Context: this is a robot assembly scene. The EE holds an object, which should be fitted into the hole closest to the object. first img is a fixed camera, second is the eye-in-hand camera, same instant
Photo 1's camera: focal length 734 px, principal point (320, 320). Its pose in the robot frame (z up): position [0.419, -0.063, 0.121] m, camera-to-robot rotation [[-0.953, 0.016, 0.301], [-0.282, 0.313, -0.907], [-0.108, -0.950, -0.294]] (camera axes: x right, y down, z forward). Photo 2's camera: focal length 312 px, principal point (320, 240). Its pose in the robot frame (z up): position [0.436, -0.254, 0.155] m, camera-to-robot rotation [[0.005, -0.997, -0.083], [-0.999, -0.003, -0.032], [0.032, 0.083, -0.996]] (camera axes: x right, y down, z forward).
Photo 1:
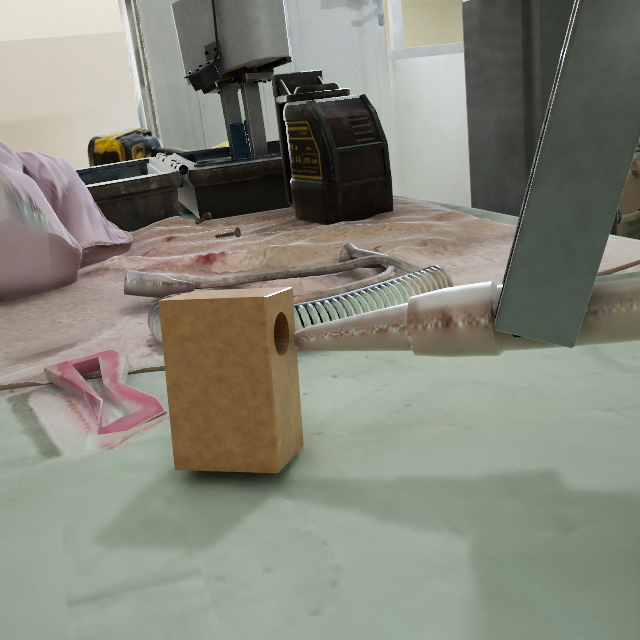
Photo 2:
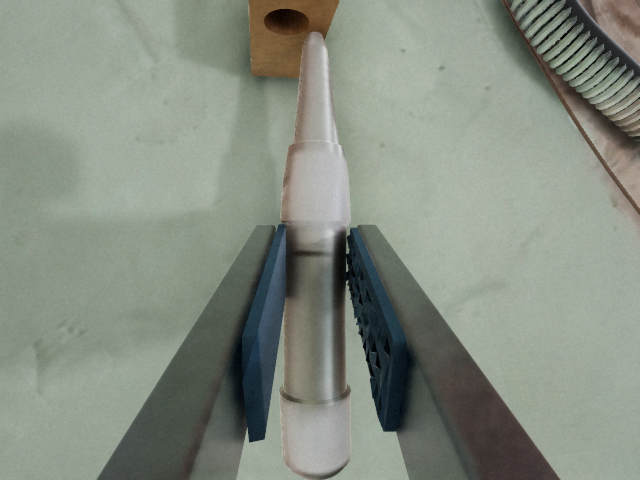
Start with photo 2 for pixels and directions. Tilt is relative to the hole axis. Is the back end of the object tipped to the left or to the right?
left

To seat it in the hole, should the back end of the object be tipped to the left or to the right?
right

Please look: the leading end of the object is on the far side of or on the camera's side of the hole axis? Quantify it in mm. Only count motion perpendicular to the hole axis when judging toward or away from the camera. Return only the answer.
5 mm to the far side

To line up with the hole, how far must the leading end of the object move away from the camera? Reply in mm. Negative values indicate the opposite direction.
-5

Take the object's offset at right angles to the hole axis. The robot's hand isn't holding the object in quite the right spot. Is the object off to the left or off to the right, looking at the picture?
It's off to the right.

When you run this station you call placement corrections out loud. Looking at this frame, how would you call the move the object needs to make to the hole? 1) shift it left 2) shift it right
1

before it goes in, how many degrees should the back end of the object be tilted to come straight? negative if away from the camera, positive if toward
-6°

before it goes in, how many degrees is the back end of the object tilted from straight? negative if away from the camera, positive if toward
+6°

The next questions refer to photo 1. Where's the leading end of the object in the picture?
(296, 340)

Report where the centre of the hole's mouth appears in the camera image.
(281, 334)

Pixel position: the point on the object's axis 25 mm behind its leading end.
(378, 330)

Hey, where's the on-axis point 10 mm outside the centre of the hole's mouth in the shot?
(315, 333)

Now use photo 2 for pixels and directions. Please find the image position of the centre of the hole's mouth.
(286, 22)

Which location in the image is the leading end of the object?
(314, 36)

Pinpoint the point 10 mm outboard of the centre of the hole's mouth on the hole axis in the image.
(288, 58)

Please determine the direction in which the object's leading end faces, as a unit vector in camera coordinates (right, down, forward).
[-0.01, -1.00, 0.02]

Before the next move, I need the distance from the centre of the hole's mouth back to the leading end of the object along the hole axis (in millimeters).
1

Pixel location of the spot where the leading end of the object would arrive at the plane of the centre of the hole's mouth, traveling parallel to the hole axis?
(314, 31)

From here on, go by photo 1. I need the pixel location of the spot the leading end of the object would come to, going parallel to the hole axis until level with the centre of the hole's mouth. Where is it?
(291, 340)

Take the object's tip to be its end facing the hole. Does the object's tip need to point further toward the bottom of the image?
No

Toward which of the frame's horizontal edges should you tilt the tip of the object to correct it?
Toward the top edge

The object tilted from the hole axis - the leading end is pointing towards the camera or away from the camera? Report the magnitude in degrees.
4° away
